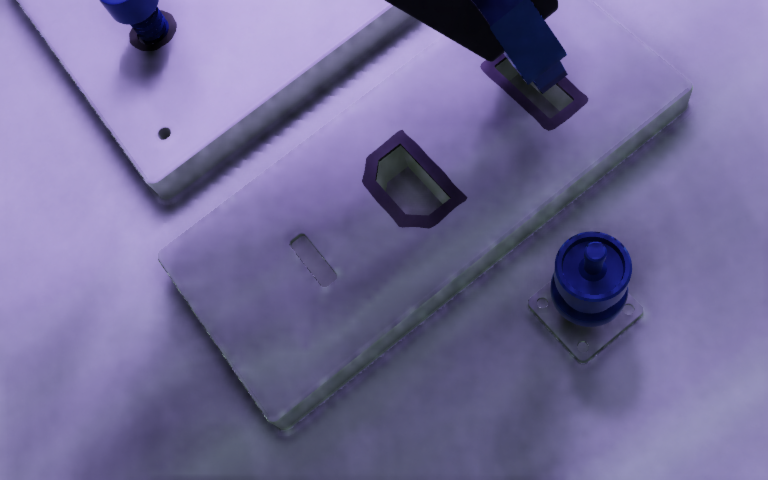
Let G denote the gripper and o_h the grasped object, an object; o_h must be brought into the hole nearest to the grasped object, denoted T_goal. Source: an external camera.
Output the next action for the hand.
Swing the object's tail end 15° right and 8° away from the camera, pivoting on its leading end. Roll it 9° counterclockwise, as seen from its tail end. Shift the object 1 mm toward the camera. Then push it straight in.
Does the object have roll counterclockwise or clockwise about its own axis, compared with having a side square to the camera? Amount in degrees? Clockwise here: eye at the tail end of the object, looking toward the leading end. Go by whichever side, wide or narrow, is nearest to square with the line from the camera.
Counterclockwise, 6°
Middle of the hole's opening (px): (533, 82)
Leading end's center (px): (531, 54)
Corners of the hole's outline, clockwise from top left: (493, 66), (517, 47), (575, 99), (550, 119)
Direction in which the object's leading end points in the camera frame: [0.43, 0.23, 0.87]
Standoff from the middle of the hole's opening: 9 mm
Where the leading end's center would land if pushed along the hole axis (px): (531, 79)
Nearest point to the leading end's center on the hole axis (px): (533, 58)
